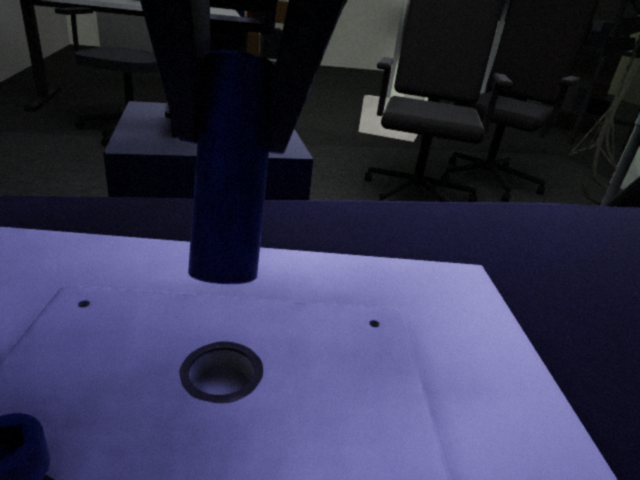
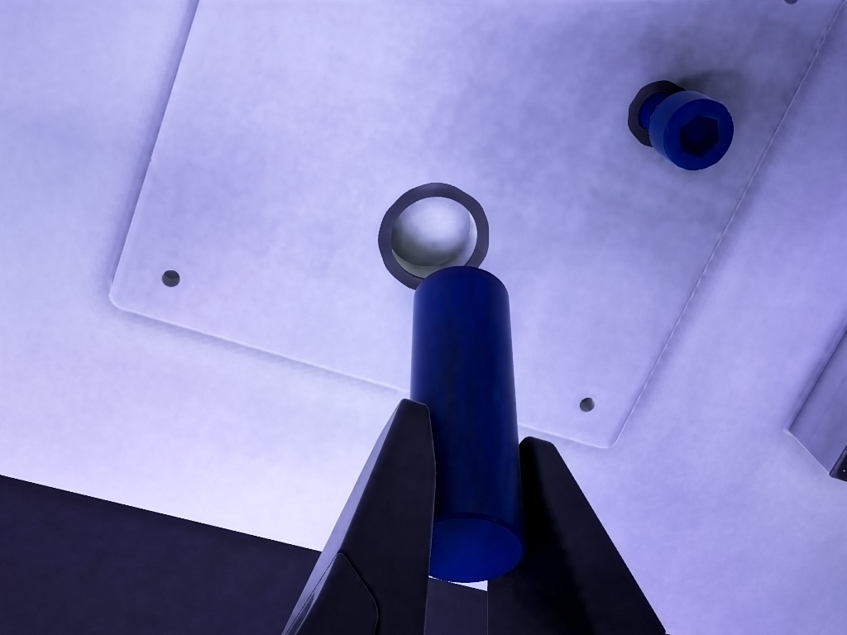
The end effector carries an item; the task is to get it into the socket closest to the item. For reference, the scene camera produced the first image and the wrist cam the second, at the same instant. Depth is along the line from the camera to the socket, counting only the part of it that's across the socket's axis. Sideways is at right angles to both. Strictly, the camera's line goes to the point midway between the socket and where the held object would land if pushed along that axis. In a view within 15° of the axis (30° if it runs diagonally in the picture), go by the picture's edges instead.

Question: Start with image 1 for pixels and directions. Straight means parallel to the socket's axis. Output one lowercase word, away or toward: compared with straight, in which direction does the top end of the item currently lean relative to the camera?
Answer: away
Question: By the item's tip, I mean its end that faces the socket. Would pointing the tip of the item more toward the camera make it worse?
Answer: Yes
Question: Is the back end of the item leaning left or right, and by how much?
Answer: Right, 4°
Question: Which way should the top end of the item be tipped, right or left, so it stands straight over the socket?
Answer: It should be tipped left.
